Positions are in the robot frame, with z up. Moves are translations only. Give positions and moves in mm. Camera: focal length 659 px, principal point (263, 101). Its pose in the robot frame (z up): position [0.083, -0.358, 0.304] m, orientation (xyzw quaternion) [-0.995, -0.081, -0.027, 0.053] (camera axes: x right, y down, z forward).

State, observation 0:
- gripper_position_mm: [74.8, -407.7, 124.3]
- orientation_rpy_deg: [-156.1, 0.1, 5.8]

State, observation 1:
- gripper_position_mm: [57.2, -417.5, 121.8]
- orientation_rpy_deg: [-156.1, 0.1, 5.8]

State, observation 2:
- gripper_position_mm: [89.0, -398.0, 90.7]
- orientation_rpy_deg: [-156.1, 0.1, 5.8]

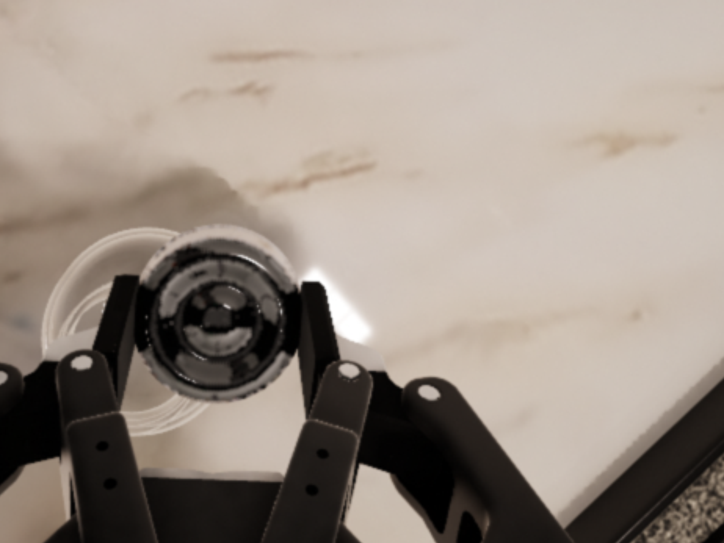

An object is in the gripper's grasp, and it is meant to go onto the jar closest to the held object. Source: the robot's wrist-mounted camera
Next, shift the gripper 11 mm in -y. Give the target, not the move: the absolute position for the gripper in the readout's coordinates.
[89.0, -409.0, 90.7]
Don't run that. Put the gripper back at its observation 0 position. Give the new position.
[74.8, -407.7, 124.3]
